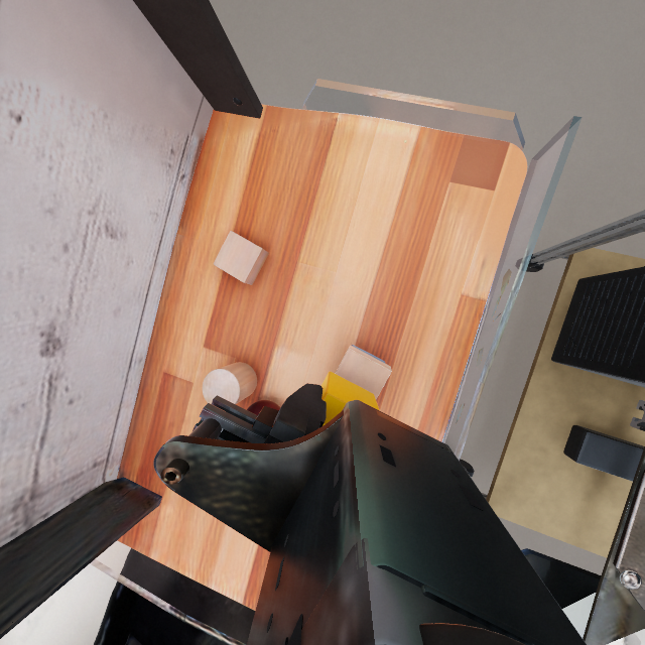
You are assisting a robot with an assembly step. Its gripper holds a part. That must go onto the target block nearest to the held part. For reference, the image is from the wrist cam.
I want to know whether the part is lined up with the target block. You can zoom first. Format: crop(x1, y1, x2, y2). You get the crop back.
crop(240, 290, 440, 490)
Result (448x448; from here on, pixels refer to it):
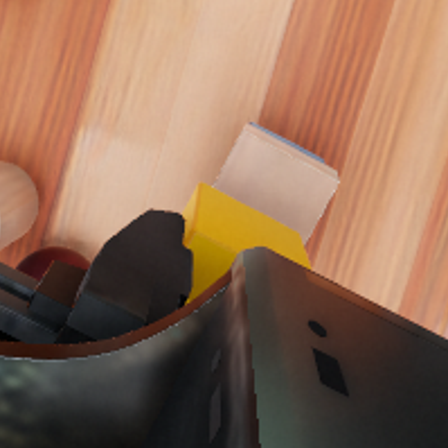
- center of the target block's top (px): (237, 253)
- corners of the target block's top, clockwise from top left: (242, 128), (341, 181), (232, 377), (140, 321)
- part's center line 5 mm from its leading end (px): (222, 266)
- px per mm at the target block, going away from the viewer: 3.7
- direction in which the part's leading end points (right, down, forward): [0.06, -0.14, 0.99]
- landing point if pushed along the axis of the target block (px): (228, 238)
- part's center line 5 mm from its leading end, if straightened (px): (219, 263)

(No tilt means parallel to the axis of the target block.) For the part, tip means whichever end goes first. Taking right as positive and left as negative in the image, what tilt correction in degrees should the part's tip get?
8°

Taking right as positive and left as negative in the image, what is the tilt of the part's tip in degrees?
-8°

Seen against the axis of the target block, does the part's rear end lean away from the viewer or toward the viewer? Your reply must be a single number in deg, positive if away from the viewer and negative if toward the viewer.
5

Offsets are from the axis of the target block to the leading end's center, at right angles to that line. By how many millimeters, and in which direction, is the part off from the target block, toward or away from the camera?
2.9 mm toward the camera

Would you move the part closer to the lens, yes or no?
No
